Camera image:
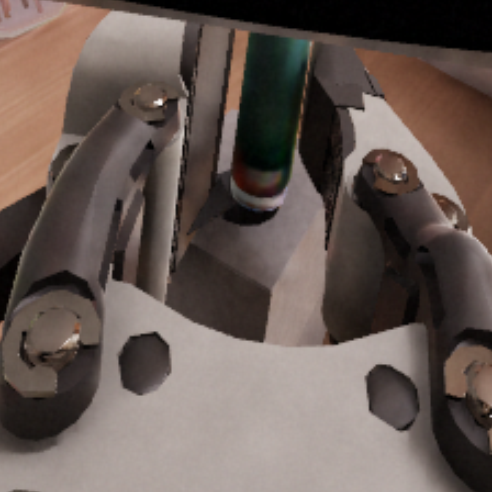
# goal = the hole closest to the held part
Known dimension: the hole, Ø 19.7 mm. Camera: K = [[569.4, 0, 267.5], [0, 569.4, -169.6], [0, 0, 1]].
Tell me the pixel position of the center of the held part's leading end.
(258, 189)
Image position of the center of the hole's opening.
(243, 195)
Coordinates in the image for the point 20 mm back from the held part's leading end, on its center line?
(268, 117)
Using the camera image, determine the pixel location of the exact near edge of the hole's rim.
(238, 225)
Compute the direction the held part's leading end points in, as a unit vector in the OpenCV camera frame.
[-0.13, 0.98, 0.12]
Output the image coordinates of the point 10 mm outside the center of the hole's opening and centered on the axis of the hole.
(248, 160)
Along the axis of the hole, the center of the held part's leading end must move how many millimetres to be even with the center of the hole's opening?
4.0 mm
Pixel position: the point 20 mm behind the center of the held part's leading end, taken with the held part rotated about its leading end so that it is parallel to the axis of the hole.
(268, 117)
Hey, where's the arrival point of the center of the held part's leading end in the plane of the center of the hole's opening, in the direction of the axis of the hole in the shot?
(256, 204)
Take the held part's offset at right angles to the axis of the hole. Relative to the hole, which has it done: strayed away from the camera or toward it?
toward
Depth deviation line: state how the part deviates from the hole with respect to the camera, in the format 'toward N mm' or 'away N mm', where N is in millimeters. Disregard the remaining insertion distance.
toward 2.1 mm
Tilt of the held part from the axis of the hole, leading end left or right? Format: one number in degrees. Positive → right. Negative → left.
0
